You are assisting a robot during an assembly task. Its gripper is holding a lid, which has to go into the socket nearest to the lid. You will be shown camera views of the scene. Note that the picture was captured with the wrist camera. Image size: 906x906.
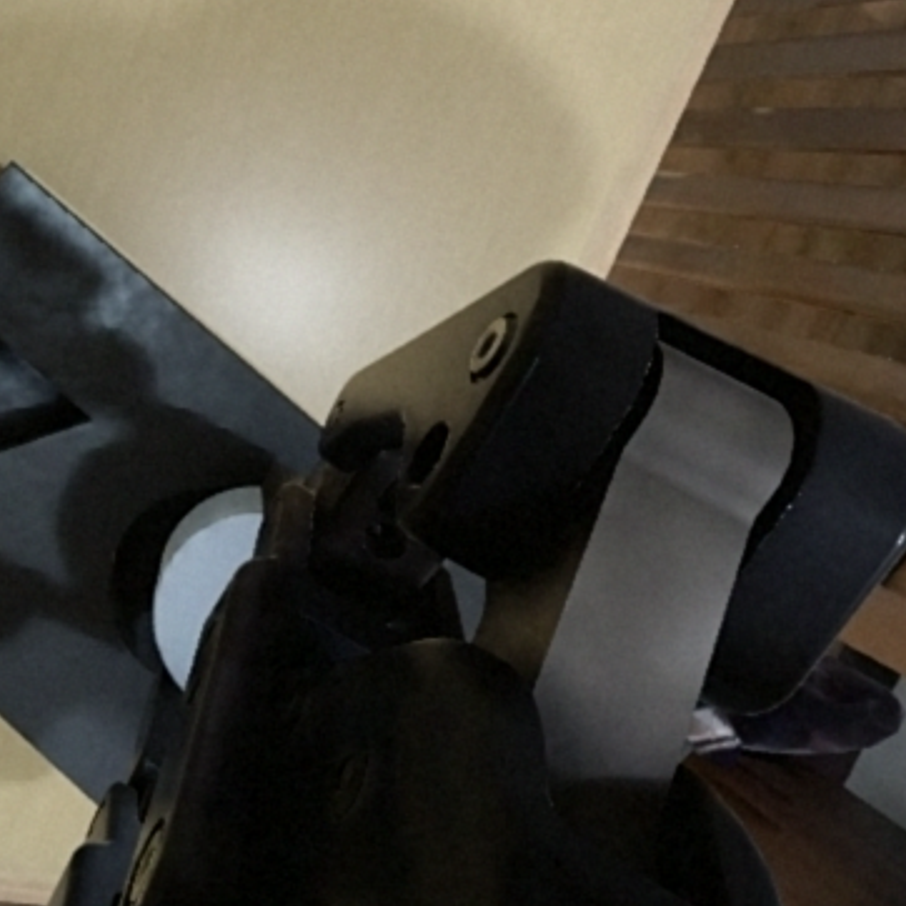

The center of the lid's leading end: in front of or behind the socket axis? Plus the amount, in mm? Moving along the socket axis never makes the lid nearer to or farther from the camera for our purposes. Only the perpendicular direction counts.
3.4 mm in front
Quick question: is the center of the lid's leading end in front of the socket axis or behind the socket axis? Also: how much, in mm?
3.4 mm in front
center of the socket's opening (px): (210, 591)
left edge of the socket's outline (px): (108, 597)
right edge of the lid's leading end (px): (361, 580)
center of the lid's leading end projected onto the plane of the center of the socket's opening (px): (256, 573)
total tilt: 2 degrees
